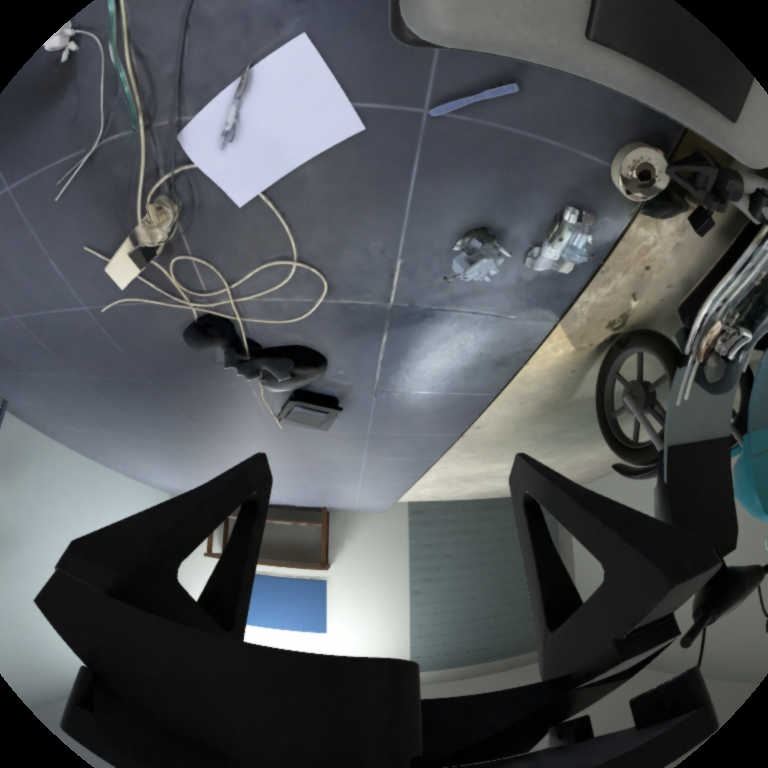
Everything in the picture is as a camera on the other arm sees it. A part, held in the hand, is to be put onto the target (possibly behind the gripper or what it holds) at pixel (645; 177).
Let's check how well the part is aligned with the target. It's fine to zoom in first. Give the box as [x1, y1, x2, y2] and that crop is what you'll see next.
[590, 110, 720, 240]
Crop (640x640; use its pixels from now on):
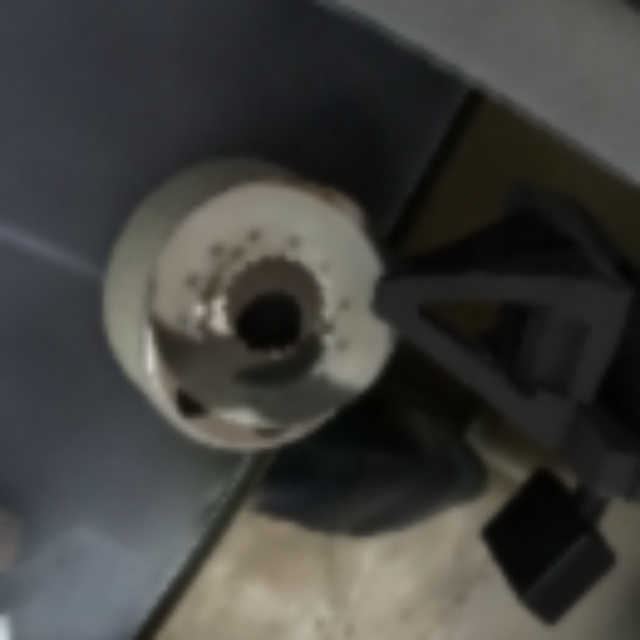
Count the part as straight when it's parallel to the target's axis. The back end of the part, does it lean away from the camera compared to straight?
No
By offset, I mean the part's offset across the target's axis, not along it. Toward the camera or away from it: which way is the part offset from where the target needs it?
Toward
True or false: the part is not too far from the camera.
True
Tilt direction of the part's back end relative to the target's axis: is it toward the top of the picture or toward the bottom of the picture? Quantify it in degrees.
7.2° down
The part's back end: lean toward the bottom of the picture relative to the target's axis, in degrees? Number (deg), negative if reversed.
7.2
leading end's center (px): [276, 304]
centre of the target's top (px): [271, 331]
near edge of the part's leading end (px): [183, 214]
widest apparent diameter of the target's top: 263 px
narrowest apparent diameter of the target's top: 219 px
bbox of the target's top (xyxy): [149, 201, 383, 451]
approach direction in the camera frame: [-0.01, -0.88, 0.47]
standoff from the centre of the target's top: 26.3 mm
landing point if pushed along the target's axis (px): [233, 264]
